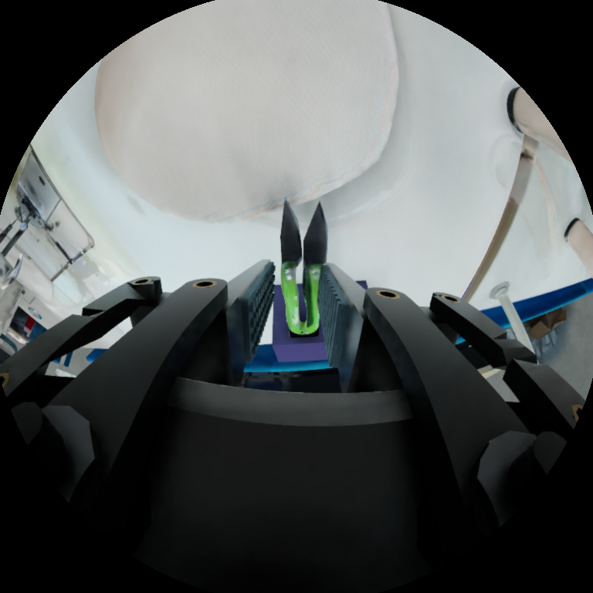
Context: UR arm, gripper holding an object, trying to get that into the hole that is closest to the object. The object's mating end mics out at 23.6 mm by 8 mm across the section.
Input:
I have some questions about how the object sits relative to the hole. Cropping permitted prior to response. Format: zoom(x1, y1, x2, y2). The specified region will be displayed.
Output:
zoom(240, 230, 380, 370)
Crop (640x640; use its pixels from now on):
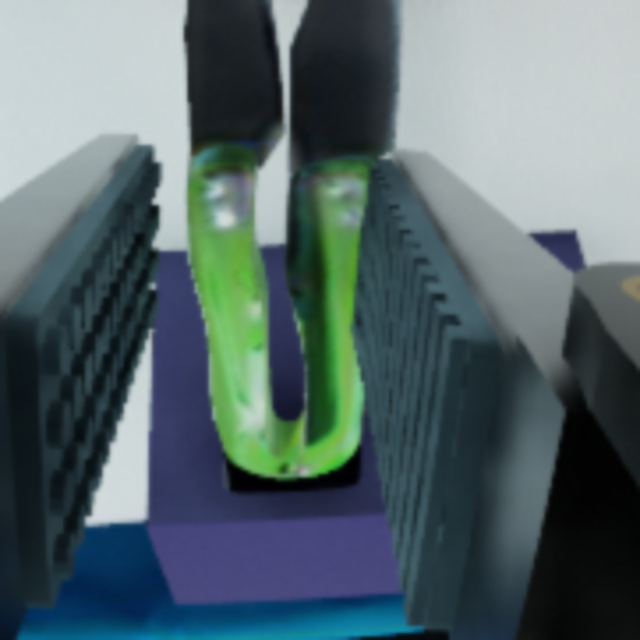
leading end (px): (292, 460)
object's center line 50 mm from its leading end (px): (283, 264)
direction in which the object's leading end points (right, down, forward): [0.05, 0.63, 0.78]
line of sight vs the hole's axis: 27°
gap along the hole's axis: 3.4 mm
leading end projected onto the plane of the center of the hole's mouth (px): (292, 469)
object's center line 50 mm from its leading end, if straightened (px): (284, 278)
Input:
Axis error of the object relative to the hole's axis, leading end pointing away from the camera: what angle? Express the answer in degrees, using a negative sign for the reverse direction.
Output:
-3
